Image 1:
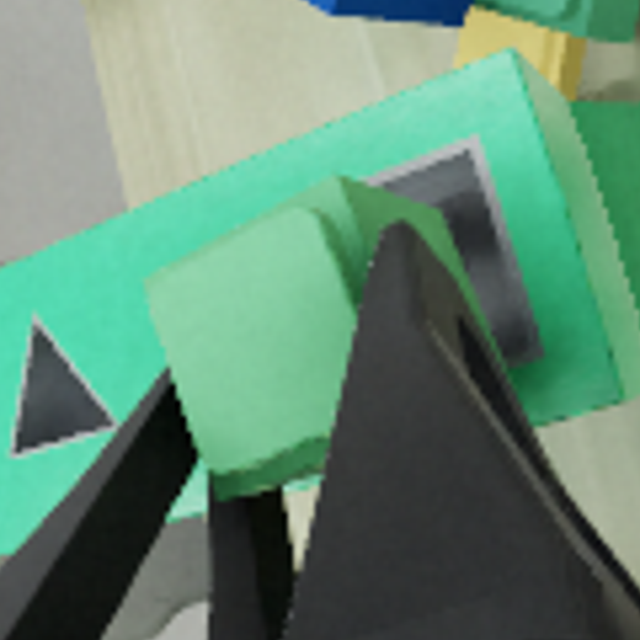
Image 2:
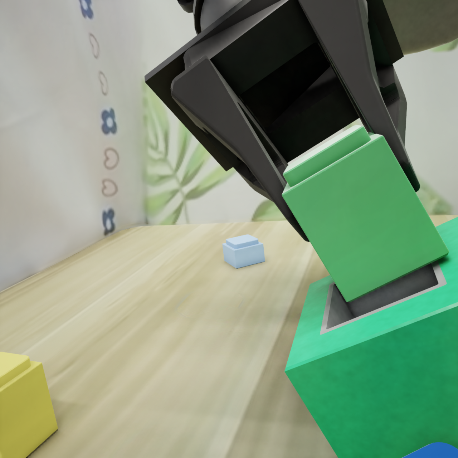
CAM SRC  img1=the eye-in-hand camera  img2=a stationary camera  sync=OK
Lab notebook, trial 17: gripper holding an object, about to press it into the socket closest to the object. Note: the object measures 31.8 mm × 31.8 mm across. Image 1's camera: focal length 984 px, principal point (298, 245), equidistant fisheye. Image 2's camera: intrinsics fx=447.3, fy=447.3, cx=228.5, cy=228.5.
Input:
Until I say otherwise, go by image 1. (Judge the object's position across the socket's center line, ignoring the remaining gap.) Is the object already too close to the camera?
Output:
No

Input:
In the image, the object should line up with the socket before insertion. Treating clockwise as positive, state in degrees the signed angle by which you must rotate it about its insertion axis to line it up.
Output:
+7°

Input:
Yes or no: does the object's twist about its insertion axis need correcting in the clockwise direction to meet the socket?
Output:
Yes

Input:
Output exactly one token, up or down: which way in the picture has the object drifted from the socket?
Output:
down

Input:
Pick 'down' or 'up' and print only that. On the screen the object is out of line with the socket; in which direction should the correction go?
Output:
up
